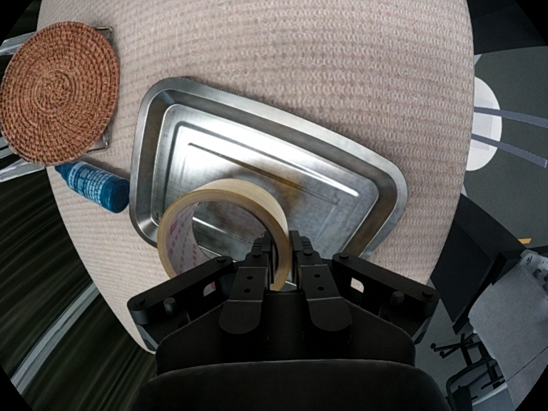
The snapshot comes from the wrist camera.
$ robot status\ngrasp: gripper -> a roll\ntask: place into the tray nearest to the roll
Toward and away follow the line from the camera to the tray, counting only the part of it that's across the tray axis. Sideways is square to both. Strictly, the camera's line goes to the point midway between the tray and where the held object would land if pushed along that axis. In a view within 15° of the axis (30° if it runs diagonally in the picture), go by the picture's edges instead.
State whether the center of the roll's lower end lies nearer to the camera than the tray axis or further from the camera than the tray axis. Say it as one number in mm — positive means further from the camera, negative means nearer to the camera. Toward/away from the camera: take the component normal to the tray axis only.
12.7
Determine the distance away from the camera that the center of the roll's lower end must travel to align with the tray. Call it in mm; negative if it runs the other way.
-12.7
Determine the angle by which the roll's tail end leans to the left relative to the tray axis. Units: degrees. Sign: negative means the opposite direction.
0
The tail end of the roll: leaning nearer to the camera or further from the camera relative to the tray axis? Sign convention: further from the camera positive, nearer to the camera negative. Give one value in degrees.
-14
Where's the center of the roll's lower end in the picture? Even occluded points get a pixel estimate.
(233, 230)
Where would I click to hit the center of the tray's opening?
(242, 212)
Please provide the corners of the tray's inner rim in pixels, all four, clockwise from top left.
(152, 84), (405, 184), (317, 307), (136, 230)
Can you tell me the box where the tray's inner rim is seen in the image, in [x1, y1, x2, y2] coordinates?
[136, 84, 405, 307]
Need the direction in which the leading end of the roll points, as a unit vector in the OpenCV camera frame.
[0.01, -0.24, 0.97]
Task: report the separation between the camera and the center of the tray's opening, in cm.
19.4 cm
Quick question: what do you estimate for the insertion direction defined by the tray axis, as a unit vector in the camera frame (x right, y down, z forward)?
[0.14, -0.42, 0.89]
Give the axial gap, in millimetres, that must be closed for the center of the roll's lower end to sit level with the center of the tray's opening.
11.9 mm
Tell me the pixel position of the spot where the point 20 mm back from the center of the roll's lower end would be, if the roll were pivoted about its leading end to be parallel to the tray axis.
(226, 243)
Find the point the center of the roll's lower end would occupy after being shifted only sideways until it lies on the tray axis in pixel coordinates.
(238, 219)
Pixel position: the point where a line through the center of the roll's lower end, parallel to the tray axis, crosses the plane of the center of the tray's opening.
(237, 223)
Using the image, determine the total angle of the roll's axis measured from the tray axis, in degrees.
14
